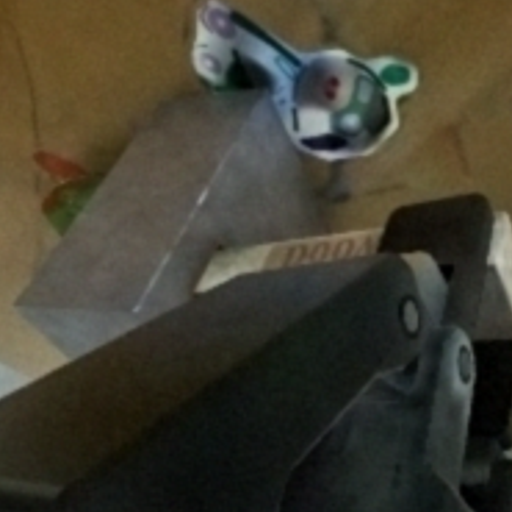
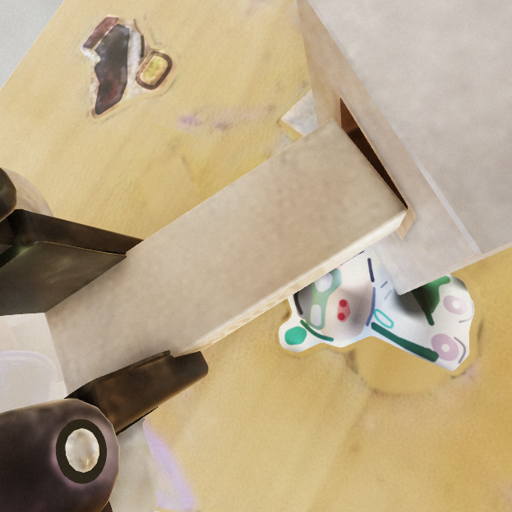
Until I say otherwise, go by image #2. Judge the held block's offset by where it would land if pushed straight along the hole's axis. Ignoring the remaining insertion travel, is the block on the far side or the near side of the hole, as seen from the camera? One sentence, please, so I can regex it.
It is on the near side.

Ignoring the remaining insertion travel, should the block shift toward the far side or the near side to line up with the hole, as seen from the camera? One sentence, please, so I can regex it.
It should shift toward the far side.

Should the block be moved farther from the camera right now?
Yes

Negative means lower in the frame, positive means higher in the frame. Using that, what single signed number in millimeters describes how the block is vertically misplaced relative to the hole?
-1 mm

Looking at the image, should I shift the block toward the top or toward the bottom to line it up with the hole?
Shift it toward the top of the image.

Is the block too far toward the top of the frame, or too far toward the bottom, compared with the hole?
Too far toward the bottom

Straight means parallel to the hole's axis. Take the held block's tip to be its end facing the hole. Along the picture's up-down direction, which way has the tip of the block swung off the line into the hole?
Upward

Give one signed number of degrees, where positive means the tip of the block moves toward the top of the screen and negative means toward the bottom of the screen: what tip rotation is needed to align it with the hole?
-7

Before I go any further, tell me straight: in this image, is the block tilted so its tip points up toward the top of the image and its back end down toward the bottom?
Yes

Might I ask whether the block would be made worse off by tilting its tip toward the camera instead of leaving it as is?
No

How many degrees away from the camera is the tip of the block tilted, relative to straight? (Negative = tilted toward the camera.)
2°
